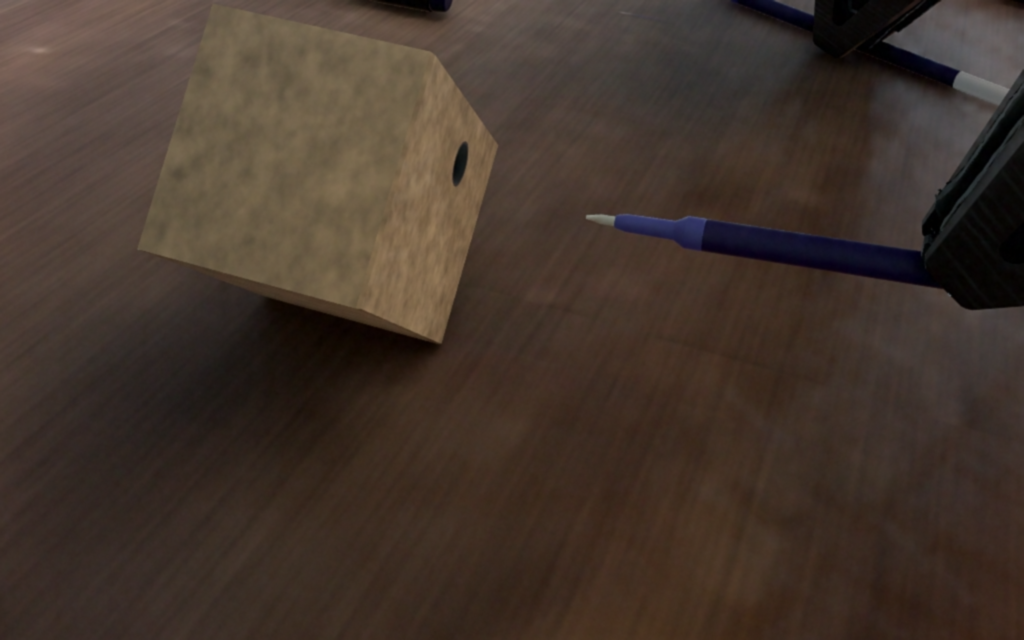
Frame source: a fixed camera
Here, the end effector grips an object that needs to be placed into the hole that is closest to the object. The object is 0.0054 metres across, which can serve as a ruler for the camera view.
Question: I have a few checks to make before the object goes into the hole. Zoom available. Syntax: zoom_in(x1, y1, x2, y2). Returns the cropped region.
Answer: zoom_in(370, 0, 800, 430)
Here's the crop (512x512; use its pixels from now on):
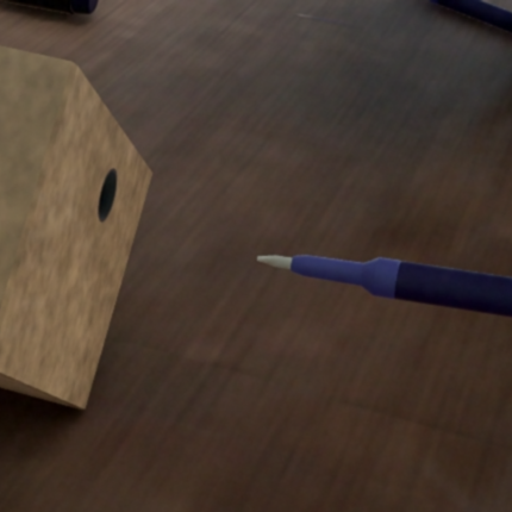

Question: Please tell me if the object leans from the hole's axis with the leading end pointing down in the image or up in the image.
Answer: Down

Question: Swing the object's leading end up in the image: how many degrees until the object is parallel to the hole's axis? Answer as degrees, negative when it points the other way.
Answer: 5

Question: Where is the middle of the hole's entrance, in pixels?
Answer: (107, 195)

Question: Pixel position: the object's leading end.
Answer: (257, 258)

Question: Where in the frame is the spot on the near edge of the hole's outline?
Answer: (100, 193)

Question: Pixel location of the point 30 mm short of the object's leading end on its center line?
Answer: (471, 291)

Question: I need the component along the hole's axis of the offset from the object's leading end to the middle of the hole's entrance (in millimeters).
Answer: 23.7 mm

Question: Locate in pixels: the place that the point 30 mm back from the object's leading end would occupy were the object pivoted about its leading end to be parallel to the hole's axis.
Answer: (467, 309)

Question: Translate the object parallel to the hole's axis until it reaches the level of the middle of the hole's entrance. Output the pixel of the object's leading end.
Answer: (100, 220)
